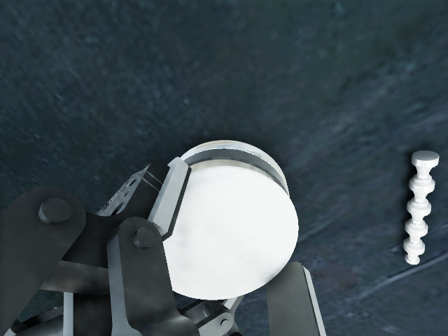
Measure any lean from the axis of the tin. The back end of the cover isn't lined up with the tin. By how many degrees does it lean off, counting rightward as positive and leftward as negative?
+10°
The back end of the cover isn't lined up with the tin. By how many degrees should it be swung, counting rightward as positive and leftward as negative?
-10°
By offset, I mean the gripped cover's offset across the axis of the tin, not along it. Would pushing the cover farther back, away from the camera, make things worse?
No
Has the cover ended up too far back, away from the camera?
No
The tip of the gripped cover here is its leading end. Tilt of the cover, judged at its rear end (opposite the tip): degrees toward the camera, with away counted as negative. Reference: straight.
10°
